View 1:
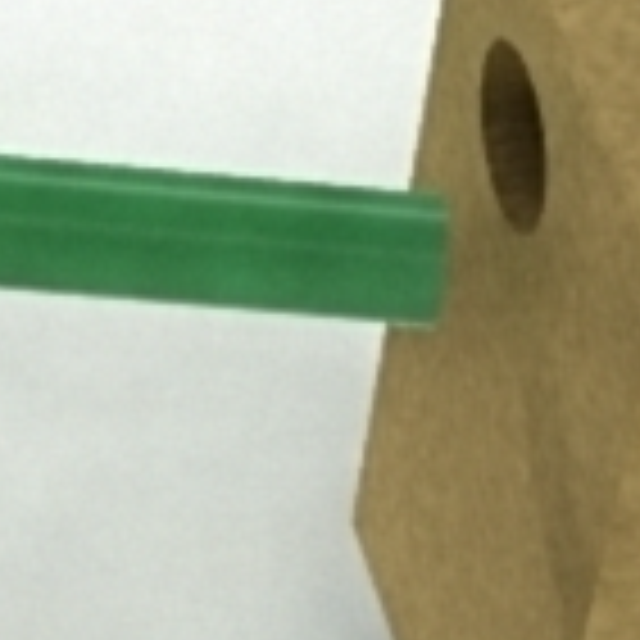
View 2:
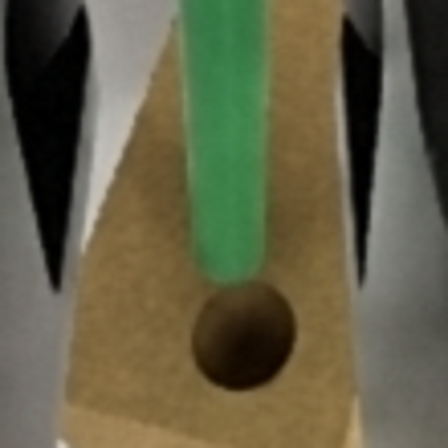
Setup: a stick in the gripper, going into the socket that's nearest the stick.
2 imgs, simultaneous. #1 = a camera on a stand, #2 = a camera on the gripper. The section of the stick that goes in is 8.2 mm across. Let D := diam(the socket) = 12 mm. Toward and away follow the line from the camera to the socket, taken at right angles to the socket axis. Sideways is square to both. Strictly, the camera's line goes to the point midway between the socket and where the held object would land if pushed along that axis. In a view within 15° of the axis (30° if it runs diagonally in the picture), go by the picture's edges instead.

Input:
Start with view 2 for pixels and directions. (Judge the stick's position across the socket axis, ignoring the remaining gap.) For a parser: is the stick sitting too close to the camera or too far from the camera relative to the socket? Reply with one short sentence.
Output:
It is too far from the camera.
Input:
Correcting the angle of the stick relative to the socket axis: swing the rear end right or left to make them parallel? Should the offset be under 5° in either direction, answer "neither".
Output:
Left
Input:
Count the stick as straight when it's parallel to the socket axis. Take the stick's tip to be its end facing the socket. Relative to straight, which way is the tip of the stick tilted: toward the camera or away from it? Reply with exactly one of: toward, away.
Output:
away
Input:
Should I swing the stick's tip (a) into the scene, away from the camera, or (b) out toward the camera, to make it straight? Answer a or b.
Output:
b
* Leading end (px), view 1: x=438, y=260
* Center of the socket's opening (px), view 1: x=512, y=137
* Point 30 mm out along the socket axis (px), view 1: x=24, y=203
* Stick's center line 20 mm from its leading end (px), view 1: x=107, y=233
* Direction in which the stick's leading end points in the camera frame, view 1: [1.00, 0.09, 0.05]
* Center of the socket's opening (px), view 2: x=243, y=334
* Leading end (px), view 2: x=228, y=247
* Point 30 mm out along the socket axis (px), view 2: x=162, y=184
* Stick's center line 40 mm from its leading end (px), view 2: x=226, y=57
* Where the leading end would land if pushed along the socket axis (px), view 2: x=239, y=268
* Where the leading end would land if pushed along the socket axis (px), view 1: x=511, y=250
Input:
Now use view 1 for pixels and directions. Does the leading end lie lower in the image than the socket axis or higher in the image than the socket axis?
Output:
Lower
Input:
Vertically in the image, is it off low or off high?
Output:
Low
